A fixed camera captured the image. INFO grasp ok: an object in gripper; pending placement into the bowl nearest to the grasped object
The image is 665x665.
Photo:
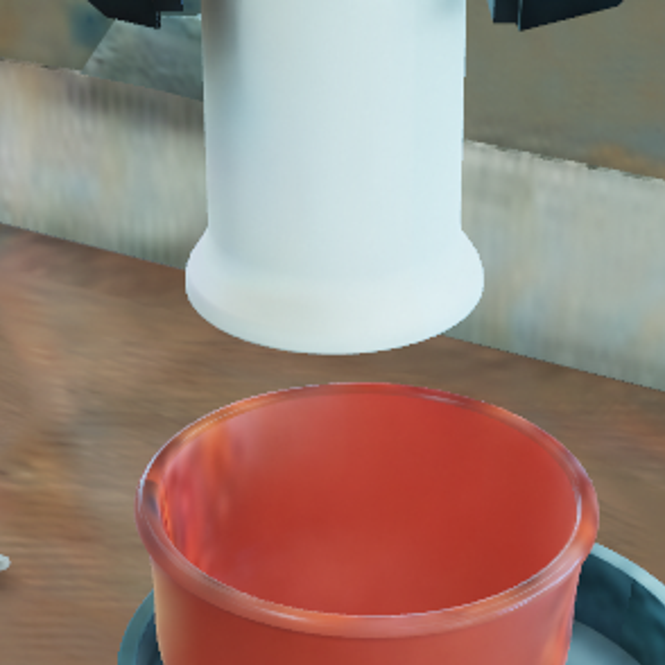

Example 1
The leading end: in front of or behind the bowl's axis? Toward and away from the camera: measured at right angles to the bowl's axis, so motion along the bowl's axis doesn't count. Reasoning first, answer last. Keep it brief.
Leading end at x=334, y=284, bowl at x=366, y=494
Gap along the axis ≈ 21.6 mm
Pushed straight in, it lands at x=330, y=471
Its miss has a component of 22.6 px away from the viewer
Scale that way ≈ 5.17 px/mm
Offset = 22.6 / 5.17 = 4.4 mm
Answer: behind
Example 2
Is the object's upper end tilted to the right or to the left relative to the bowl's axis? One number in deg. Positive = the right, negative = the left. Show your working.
Leading end at x=334, y=284
20 mm back along its center line: x=333, y=97
If it were straight, that would be at x=337, y=98
The difference has a component of 4.0 px to the left
At about 10.51 px/mm, that's 4.0 / 10.51 = 0.4 mm
Its upper end leans asin(0.4 / 20) = 1° that way, so its leading end points to the right
Answer: -1
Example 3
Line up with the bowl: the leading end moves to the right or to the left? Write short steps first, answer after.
Leading end at x=334, y=284, bowl at x=366, y=494
Gap along the axis ≈ 21.6 mm
Pushed straight in, it lands at x=330, y=471
Its miss has a component of 36.4 px to the left
Scale that way ≈ 9.8 px/mm
Offset = 36.4 / 9.8 = 3.7 mm
Answer: right
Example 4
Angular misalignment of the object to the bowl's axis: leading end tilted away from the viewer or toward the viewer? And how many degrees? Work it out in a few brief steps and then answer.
If it were straight, the object would be seen about 62° from end-on
It's seen about 63° from end-on
Its upper end leans 63 - 62 = 1° away from the viewer, so its leading end points toward the viewer
Answer: 1° toward
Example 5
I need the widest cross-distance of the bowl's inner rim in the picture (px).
419
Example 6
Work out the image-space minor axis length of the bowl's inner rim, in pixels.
222
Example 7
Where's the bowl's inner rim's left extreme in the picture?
x=156, y=489
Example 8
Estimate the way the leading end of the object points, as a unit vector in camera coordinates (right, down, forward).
[0.00, 0.85, 0.53]
